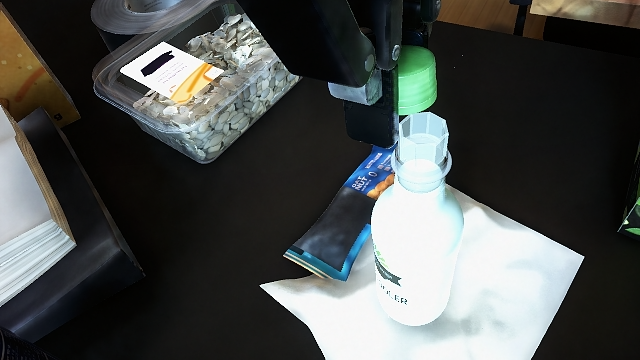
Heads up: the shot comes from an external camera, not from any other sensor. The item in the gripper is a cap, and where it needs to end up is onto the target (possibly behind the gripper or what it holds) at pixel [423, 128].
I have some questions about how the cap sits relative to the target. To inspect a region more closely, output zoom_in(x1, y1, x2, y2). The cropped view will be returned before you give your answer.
zoom_in(340, 30, 500, 190)
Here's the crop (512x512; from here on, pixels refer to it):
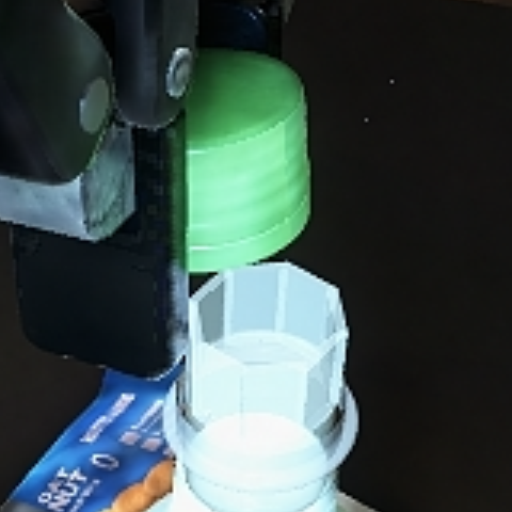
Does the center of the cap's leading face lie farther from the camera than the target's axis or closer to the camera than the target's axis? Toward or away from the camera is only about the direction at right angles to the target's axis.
Farther
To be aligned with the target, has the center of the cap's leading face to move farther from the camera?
No
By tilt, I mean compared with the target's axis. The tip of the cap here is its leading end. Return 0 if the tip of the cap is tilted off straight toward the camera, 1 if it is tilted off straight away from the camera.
0
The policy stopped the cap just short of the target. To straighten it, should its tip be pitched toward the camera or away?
Its tip should be pitched away from the camera.
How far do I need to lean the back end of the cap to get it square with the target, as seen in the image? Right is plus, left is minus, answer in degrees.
5°
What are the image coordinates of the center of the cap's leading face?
(205, 216)
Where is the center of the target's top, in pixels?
(265, 316)
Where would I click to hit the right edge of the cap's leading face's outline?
(309, 209)
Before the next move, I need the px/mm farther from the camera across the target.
5.6
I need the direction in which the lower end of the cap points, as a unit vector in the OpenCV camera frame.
[0.18, 0.74, 0.65]
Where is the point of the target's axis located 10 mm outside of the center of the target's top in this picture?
(269, 259)
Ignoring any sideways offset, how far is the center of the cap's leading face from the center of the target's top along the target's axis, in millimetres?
9.4 mm
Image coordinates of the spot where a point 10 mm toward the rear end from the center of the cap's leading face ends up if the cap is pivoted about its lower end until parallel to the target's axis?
(206, 154)
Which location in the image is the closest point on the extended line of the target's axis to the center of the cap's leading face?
(269, 263)
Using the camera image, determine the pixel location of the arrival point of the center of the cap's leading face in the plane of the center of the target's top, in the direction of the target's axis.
(204, 269)
